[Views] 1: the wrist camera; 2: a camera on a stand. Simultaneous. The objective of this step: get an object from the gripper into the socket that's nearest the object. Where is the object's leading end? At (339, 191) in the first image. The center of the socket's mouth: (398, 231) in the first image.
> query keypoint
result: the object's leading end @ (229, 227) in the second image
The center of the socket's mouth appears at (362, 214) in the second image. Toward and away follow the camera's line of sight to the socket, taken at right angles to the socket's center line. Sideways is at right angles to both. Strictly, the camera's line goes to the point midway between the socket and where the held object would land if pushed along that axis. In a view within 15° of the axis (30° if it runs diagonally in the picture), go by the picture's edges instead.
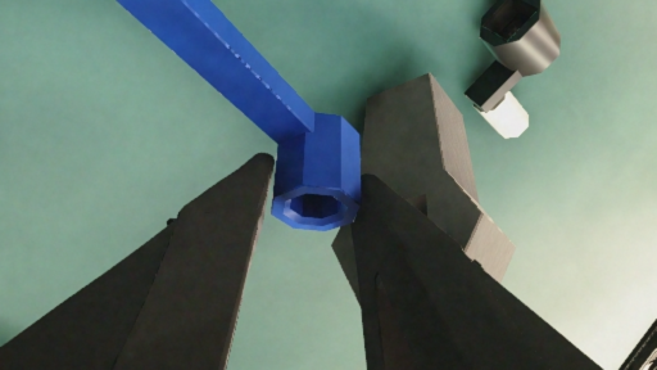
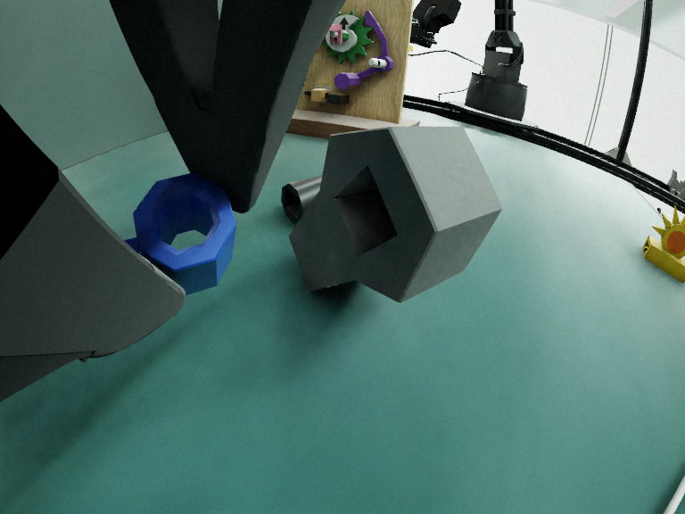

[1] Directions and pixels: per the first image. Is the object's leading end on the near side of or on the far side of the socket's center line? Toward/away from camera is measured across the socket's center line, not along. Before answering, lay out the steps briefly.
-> The first image: leading end at (339, 191), socket at (398, 231)
The second image: leading end at (229, 227), socket at (362, 214)
Let g be the gap along the axis, d the offset away from the first image's camera, and s the offset downward in the first image
s ≈ 0.3 mm
In the first image it looks 16.3 mm out along the axis: 0.59 g + 0.81 d = 16.3
In the second image it looks -4.6 mm across the axis (down is positive): 0.89 d + 0.46 s = -4.6
Solving: g = 34.9 mm, d = -5.3 mm
Answer: near side
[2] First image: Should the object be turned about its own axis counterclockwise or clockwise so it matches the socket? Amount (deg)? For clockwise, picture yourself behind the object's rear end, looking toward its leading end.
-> 5 degrees clockwise
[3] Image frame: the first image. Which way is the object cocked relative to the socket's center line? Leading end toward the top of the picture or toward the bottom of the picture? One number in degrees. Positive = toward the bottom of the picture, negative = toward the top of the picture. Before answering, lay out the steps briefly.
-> Leading end at (339, 191)
50 mm back along its center line: (161, 49)
If it were straight, that would be at (154, 61)
The difference has a component of 14.1 px toward the top of the picture
At about 6.36 px/mm, that's 14.1 / 6.36 = 2.2 mm
Its rear end leans asin(2.2 / 50) = 3° that way, so its leading end points toward the bottom of the picture
Answer: 3
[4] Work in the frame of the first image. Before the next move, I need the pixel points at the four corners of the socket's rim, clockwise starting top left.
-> (371, 207), (426, 193), (429, 258), (370, 268)
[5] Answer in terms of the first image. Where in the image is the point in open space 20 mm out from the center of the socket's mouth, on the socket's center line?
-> (361, 205)
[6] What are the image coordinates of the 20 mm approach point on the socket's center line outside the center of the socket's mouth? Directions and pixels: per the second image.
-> (293, 232)
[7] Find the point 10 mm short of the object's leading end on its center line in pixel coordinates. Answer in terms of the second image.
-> (183, 239)
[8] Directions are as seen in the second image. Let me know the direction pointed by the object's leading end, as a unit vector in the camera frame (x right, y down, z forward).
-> [0.85, -0.27, 0.45]
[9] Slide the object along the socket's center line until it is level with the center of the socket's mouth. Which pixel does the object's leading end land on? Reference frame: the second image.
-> (364, 195)
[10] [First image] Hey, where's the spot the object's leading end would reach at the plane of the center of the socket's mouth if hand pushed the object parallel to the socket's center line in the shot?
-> (410, 240)
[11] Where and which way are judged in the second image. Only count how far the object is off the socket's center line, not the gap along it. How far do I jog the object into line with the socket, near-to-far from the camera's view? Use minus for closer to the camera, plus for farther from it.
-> +2.6 mm
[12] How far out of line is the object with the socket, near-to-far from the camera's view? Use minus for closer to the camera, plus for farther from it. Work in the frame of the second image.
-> -2.6 mm
